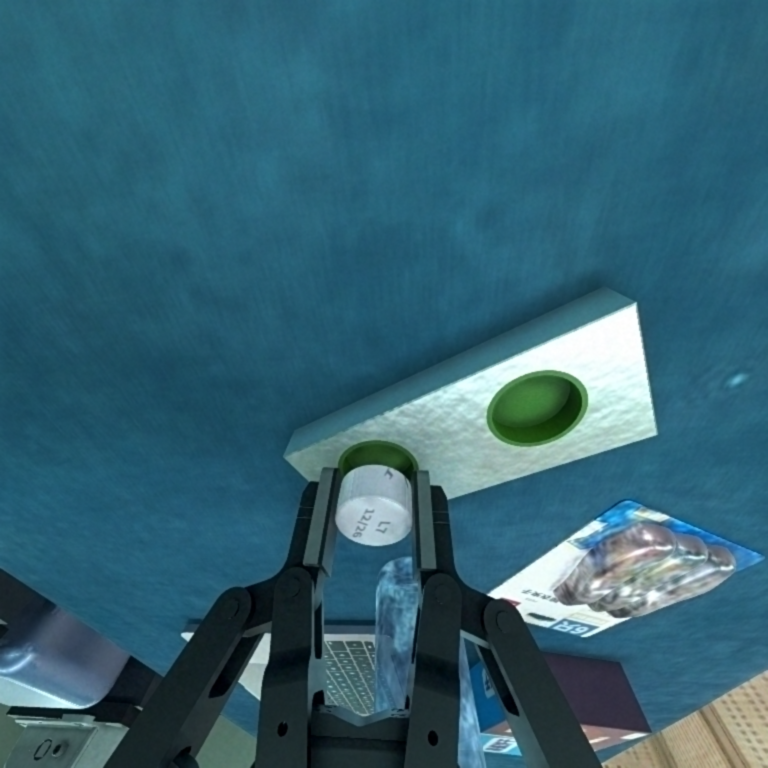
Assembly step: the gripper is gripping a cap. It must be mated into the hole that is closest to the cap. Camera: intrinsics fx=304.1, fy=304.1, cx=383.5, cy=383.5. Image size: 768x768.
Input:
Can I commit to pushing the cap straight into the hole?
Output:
Not yet. Tilt the cap's tail end 3° to the far side, pivoting on its leading end. Then push it straight in.
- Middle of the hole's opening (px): (378, 470)
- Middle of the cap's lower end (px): (376, 490)
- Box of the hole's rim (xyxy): [342, 444, 413, 493]
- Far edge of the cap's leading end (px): (374, 512)
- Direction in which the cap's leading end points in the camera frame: [0.05, -0.50, 0.86]
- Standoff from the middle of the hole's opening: 11 mm
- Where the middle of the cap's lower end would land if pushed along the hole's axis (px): (377, 471)
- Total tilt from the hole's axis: 3°
